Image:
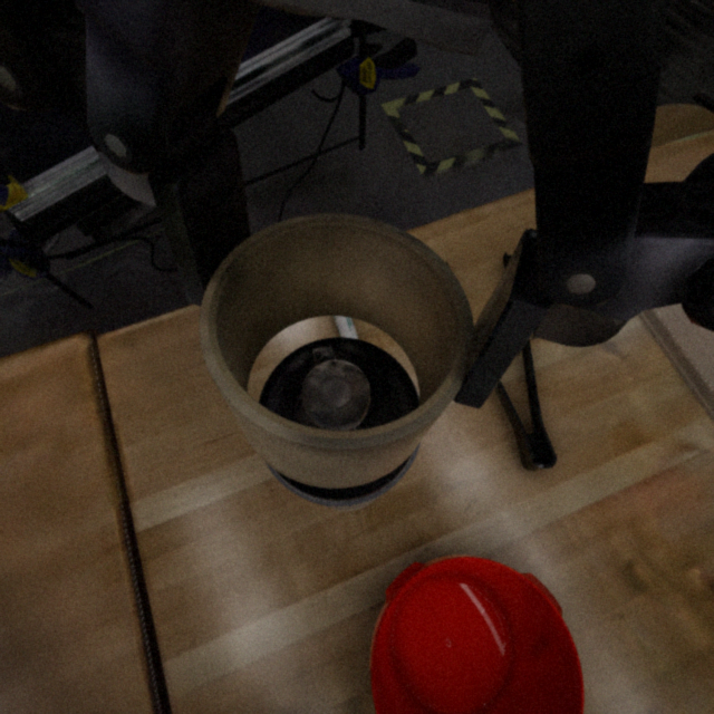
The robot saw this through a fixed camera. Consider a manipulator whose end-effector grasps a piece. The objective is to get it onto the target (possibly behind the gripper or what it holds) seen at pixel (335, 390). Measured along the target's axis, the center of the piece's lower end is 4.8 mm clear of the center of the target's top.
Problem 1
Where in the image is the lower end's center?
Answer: [334, 388]
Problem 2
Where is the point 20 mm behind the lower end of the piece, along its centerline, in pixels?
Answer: [337, 362]
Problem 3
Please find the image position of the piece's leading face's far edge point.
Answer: [320, 307]
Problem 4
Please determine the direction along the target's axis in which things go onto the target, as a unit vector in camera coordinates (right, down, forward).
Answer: [0.00, 0.35, 0.94]
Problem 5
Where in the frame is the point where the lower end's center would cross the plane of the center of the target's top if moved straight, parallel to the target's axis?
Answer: [335, 392]
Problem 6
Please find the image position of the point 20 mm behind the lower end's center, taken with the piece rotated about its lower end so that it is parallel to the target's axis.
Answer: [331, 368]
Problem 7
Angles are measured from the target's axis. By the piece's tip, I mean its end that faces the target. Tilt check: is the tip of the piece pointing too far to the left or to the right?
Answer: left
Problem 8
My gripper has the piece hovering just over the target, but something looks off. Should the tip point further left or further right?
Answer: Further right.
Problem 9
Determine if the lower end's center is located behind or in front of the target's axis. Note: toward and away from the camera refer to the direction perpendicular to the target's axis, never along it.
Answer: in front
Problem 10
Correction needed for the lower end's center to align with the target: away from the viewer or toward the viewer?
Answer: away
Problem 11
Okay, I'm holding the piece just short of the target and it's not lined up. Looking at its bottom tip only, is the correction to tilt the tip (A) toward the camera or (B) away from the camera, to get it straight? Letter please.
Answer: B
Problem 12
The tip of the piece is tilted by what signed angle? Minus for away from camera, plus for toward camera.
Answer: +5°
